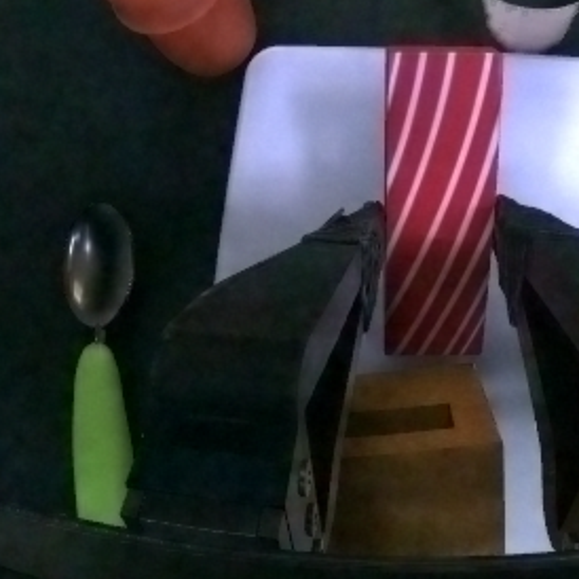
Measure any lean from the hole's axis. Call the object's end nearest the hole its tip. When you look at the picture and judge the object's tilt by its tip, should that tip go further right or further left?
The tip should go further right.
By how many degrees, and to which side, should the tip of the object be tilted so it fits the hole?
6° to the right
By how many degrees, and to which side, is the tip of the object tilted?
6° to the left
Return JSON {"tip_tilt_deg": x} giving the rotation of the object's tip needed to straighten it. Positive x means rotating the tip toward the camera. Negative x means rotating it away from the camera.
{"tip_tilt_deg": 13}
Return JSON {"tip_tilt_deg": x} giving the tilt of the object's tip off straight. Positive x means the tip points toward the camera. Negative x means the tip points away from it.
{"tip_tilt_deg": -13}
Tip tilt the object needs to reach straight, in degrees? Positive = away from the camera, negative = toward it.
-13°
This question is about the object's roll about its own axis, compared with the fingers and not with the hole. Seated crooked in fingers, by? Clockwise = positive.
-5°
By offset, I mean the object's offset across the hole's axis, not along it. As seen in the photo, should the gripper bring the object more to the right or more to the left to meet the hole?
It should bring it more to the left.
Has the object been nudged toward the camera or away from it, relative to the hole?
Away from it
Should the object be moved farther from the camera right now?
No
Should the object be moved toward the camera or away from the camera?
toward the camera
